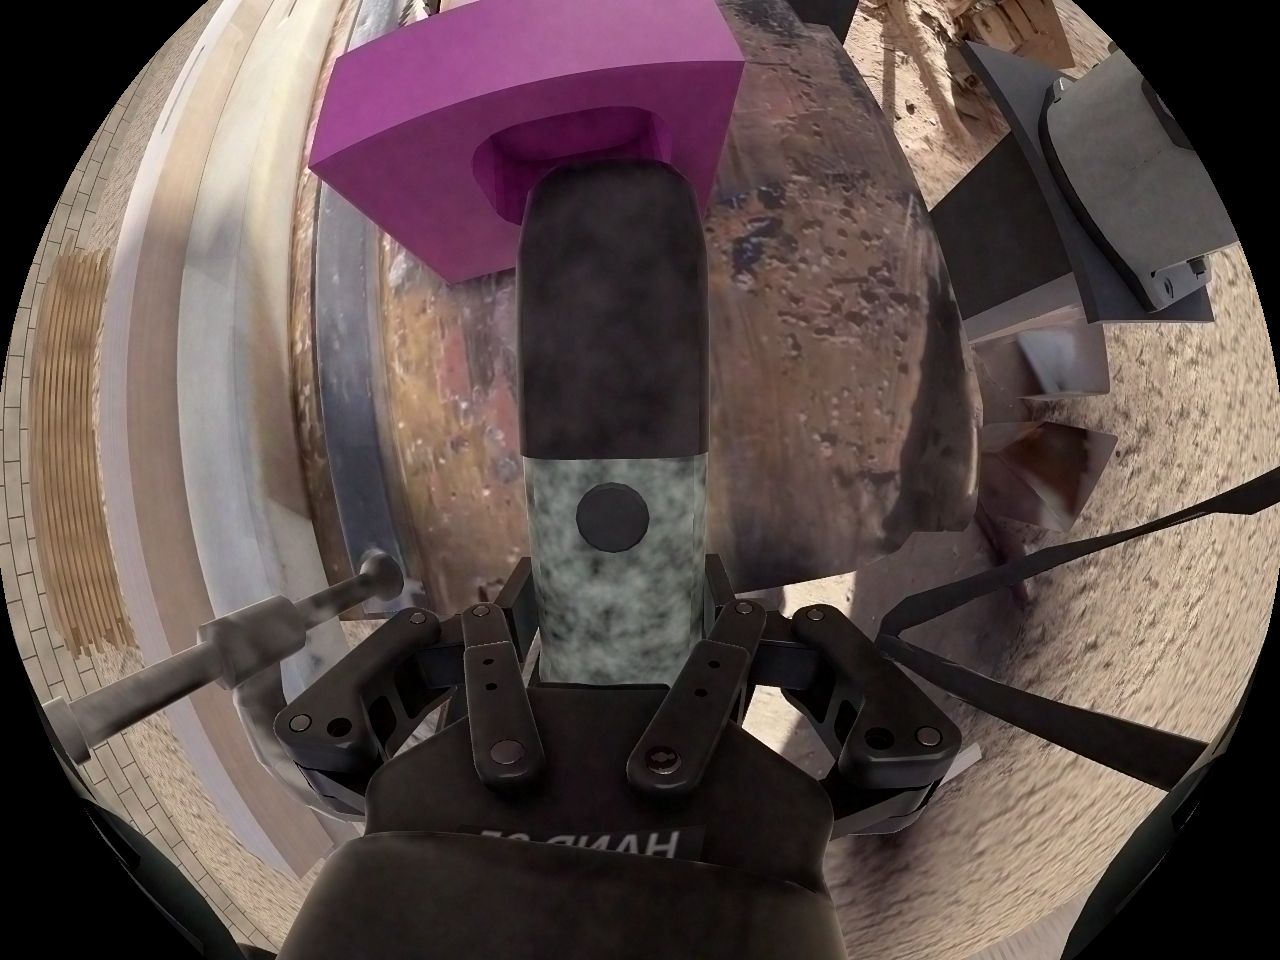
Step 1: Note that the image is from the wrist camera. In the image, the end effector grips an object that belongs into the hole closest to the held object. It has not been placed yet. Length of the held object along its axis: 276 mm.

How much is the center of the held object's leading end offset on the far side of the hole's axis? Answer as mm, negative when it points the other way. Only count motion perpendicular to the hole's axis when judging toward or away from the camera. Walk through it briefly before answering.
Leading end at x=613, y=187, hole at x=576, y=174
Gap along the axis ≈ 6.0 mm
Pushed straight in, it lands at x=610, y=174
Its miss has a component of 5.3 px away from the camera
Scale that way ≈ 1.67 px/mm
Offset = 5.3 / 1.67 = 3.2 mm
=> 3.2

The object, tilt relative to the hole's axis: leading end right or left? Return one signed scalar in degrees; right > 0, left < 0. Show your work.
Leading end at x=613, y=187
50 mm back along its center line: x=614, y=331
If it were straight, that would be at x=637, y=323
The difference has a component of 24.1 px left
At about 3.27 px/mm, that's 24.1 / 3.27 = 7.4 mm
Its rear end leans asin(7.4 / 50) = 9° that way, so its leading end points right
=> 9

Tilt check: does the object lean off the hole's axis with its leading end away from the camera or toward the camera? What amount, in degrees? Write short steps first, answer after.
If it were straight, the object would be seen about 56° from end-on
It's seen about 65° from end-on
Its rear end leans 65 - 56 = 9° away from the camera, so its leading end points toward the camera
=> Toward, 9°

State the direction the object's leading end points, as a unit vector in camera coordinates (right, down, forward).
[-0.01, -0.98, -0.22]
